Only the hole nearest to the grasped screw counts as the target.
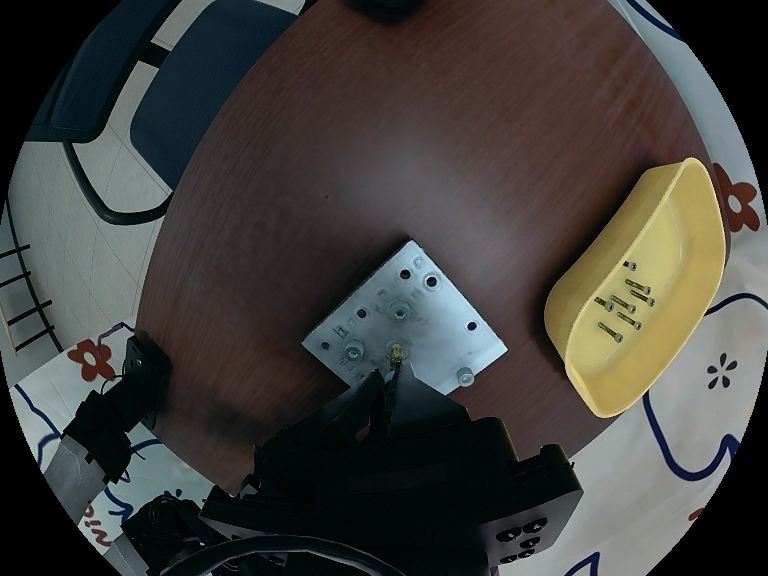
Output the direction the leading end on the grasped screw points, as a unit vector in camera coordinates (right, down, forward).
[0.05, -0.30, 0.95]
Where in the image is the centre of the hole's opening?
(397, 348)
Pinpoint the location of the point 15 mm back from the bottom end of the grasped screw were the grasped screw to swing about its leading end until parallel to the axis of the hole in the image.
(396, 360)
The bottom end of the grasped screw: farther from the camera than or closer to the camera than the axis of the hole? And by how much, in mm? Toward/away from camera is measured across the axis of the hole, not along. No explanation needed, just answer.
6.1 mm closer
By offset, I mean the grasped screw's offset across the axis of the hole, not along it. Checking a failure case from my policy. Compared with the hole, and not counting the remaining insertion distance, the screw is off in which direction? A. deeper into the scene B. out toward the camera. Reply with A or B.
B
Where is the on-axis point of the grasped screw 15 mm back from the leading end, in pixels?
(396, 360)
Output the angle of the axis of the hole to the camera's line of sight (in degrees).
31
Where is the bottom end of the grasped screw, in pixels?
(396, 348)
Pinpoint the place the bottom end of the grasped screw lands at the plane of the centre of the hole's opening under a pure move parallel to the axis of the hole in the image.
(397, 341)
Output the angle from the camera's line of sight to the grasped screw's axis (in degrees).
30
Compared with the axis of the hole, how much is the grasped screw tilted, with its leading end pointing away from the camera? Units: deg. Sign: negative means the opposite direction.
1
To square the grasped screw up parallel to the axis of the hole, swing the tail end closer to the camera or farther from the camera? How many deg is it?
1° farther
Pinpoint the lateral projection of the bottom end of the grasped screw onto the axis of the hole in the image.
(396, 355)
